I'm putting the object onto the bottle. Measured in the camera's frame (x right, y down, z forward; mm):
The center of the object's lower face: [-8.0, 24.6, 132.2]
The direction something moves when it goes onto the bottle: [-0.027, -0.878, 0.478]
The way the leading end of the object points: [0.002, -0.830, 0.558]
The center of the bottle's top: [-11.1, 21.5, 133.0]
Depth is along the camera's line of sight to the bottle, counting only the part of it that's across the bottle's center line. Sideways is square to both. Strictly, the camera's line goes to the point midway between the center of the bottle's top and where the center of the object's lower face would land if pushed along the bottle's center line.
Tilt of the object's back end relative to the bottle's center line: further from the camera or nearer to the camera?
Nearer
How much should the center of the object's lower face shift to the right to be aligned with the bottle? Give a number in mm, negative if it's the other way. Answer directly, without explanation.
-3.1
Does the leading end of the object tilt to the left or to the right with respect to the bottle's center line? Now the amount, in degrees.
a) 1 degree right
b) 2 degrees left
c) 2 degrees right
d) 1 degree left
c
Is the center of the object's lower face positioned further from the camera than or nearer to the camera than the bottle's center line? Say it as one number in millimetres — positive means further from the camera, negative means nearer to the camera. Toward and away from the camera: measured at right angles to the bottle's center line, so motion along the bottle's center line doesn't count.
+0.5
